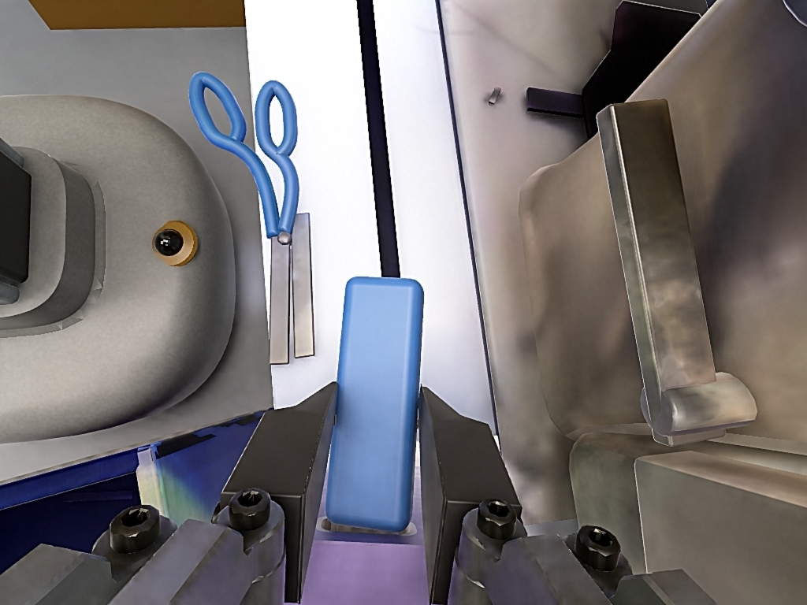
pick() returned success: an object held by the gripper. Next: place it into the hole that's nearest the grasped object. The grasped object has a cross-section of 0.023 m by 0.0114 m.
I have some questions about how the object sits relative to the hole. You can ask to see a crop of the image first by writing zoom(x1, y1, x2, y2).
zoom(170, 190, 570, 590)
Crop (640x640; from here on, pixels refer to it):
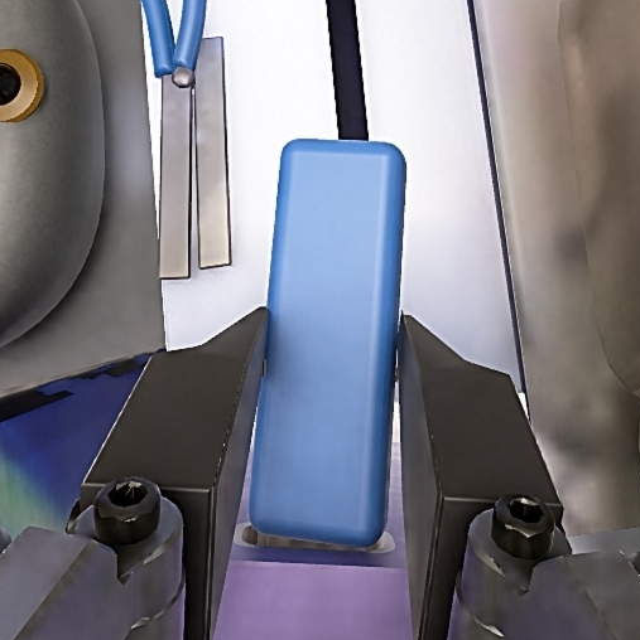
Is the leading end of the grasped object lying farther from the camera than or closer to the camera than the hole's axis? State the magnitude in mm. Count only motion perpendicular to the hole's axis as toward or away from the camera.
Closer, 2 mm
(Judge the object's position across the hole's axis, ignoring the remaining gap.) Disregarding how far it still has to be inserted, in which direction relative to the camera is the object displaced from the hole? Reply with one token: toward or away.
toward
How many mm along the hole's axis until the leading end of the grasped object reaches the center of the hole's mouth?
0 mm
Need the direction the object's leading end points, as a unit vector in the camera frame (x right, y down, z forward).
[-0.07, 0.98, -0.20]
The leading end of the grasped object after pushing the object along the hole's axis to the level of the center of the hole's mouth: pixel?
(317, 540)
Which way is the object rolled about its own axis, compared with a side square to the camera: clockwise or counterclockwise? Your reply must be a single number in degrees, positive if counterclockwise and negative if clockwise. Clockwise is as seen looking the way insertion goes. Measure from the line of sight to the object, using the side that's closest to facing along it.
-12
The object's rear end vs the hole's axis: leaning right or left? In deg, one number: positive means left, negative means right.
0
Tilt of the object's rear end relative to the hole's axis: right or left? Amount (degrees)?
0 degrees
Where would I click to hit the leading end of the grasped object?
(317, 538)
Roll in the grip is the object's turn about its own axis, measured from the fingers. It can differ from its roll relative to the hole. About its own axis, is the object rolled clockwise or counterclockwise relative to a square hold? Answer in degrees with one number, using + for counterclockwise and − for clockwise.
-13
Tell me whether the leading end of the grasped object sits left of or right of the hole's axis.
Right
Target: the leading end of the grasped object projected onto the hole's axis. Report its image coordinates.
(313, 534)
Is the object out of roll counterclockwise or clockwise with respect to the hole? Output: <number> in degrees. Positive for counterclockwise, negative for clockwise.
-14
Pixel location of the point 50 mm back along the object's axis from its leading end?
(339, 239)
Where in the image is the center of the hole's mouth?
(313, 536)
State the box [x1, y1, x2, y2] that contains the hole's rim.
[241, 523, 383, 550]
